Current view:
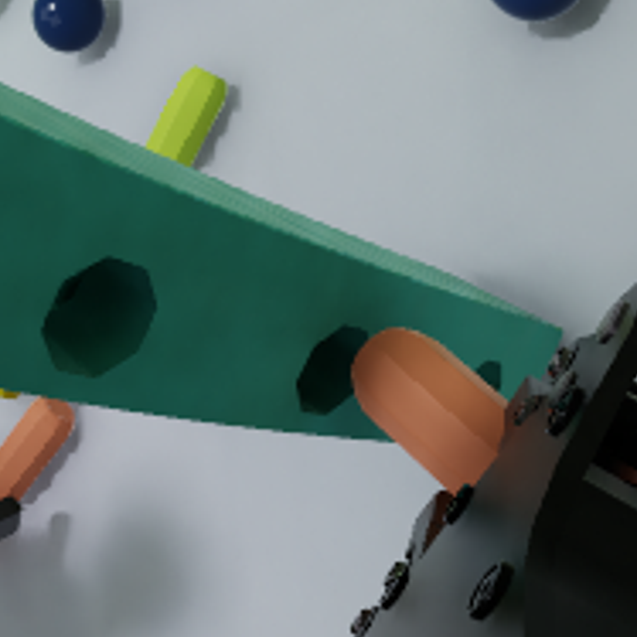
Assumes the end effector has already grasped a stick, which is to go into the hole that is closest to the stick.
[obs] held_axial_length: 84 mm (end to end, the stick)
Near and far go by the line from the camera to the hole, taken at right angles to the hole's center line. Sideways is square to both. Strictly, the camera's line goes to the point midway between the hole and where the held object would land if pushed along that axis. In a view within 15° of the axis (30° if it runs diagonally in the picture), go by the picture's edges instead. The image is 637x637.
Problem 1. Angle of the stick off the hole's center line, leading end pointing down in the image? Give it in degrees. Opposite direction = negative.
-10

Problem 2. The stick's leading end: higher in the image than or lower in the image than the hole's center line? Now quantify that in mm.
higher, 7 mm

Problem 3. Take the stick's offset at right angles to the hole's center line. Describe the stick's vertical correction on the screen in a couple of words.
Move it down

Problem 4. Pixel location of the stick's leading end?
(376, 354)

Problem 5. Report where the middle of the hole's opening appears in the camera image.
(334, 371)

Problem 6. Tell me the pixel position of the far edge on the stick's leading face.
(391, 363)

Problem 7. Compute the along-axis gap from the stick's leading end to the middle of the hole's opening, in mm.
5 mm

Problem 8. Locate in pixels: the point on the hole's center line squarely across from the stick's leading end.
(353, 383)

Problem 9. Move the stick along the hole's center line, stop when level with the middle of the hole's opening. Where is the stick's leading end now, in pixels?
(357, 342)

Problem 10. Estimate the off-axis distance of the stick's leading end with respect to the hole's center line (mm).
8 mm

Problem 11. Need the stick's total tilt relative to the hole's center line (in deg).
11°
